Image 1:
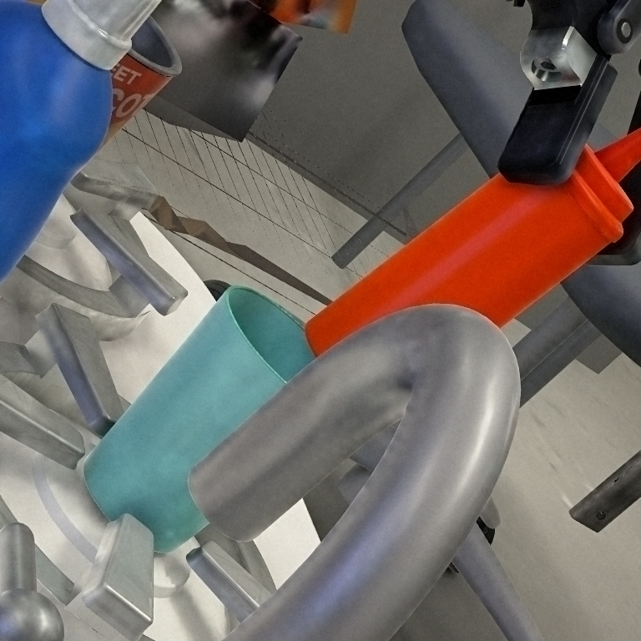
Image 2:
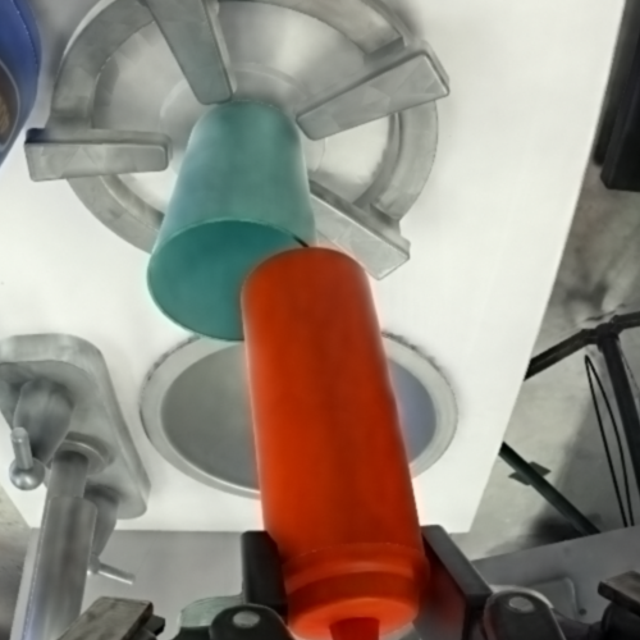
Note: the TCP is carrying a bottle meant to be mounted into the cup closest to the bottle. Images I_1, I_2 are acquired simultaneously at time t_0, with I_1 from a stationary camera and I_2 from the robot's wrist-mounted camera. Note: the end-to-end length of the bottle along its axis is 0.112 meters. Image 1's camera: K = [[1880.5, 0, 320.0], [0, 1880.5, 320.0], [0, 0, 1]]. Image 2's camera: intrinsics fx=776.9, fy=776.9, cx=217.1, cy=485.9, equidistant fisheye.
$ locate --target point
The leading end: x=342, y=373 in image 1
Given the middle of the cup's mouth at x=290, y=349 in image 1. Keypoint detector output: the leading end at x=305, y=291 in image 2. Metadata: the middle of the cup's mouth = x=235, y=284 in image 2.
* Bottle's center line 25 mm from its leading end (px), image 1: x=410, y=319
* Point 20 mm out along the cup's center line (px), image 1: x=340, y=301
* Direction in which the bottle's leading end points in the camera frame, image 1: [-0.77, 0.60, 0.22]
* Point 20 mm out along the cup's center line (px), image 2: x=230, y=340
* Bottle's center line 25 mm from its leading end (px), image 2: x=317, y=363
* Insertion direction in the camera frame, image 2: [0.07, -0.87, 0.50]
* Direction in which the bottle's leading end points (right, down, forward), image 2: [-0.05, -0.87, 0.49]
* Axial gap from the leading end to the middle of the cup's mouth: 0.2 cm
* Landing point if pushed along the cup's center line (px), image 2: x=305, y=285
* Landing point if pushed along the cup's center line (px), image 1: x=336, y=378

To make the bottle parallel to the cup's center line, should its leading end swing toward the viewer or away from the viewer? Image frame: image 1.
Away

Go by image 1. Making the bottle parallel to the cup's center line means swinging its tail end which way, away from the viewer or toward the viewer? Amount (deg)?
4° toward

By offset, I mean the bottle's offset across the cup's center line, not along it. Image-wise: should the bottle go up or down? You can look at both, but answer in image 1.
Up

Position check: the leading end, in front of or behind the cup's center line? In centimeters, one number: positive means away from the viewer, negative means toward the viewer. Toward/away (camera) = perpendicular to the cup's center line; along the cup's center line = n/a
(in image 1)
1.2

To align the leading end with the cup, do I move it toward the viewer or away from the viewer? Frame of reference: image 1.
Toward

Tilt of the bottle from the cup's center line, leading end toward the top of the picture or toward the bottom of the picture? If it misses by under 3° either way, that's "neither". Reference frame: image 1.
Up
